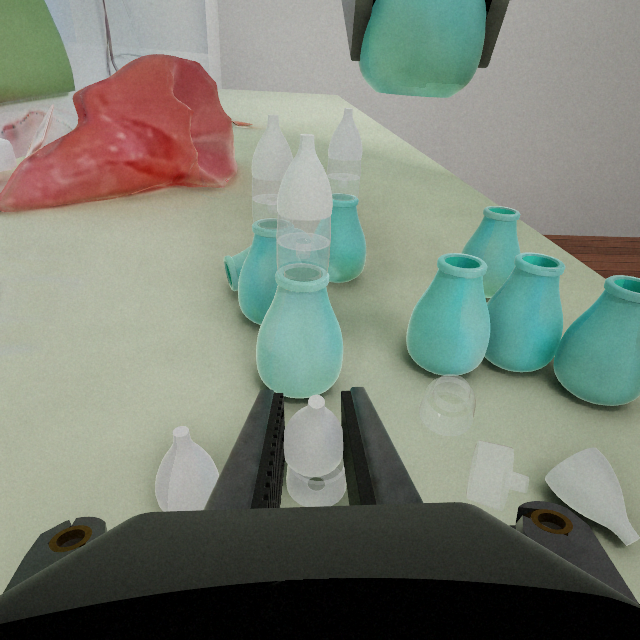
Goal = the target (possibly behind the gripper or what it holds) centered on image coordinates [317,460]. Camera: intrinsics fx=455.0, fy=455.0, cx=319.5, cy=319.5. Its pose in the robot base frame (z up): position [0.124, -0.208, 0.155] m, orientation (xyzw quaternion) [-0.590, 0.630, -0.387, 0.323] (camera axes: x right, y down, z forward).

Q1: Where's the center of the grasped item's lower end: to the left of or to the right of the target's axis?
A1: left
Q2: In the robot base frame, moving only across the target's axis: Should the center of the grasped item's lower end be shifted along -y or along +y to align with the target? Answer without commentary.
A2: -y
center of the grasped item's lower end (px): [313, 448]
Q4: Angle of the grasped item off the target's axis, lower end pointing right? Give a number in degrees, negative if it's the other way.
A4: -0.7
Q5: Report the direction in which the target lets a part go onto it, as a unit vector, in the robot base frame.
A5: [0.00, 0.00, -1.00]
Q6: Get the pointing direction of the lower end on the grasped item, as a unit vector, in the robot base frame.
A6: [0.28, -0.02, -0.96]
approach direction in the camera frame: [-0.05, 0.87, 0.49]
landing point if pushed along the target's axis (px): [312, 458]
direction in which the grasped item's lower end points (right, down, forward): [-0.05, 0.70, 0.71]
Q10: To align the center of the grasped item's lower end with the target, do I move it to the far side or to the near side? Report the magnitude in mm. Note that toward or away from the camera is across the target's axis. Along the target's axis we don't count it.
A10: near side, 0.4 mm
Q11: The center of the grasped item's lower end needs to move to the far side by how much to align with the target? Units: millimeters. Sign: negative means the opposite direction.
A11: -0.4
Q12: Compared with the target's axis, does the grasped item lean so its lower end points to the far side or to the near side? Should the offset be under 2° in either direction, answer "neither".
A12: far side
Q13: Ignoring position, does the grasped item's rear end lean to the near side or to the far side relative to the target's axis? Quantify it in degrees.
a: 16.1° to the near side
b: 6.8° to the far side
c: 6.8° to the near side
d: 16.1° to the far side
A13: a
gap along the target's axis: 4.7 mm
